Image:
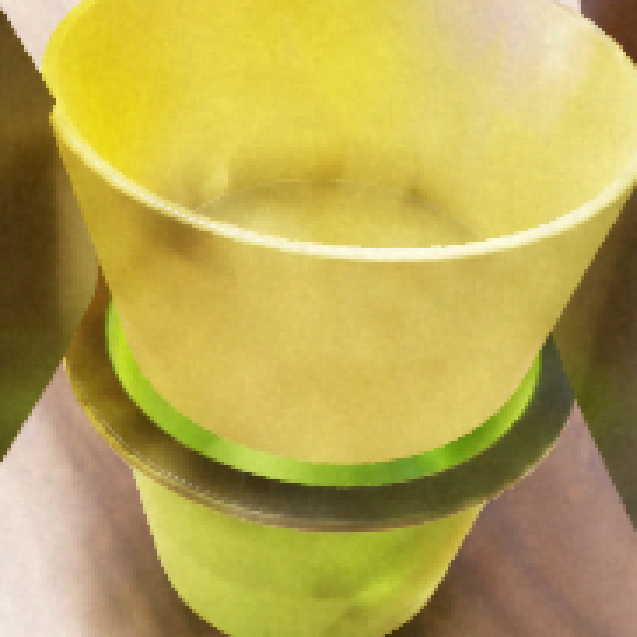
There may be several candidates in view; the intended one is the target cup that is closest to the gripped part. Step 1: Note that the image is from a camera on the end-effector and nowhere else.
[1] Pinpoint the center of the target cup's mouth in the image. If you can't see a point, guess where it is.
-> (328, 317)
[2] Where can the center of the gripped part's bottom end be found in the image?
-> (332, 303)
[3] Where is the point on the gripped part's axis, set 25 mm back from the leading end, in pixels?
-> (352, 94)
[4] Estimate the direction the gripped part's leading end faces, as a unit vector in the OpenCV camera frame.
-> [-0.10, 0.73, 0.67]
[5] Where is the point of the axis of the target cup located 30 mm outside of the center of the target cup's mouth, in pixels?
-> (357, 67)
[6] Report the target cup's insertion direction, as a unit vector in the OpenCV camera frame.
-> [-0.12, 0.77, 0.62]
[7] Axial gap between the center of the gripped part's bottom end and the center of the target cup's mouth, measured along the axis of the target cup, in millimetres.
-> 5.0 mm
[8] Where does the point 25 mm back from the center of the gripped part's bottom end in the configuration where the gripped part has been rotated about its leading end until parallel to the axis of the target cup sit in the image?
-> (357, 86)
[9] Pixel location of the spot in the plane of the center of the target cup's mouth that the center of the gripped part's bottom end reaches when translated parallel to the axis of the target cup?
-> (328, 339)
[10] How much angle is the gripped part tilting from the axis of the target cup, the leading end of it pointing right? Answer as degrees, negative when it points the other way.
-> 0.8
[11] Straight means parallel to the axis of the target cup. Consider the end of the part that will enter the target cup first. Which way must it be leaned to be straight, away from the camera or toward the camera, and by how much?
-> Toward the camera, 3.6°
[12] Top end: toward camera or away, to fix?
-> away
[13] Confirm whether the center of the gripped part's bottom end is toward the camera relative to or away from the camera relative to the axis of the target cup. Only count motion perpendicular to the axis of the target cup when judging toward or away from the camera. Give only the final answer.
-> Toward
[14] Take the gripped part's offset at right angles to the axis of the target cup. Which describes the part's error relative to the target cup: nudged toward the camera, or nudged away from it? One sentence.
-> It's nudged toward the camera.
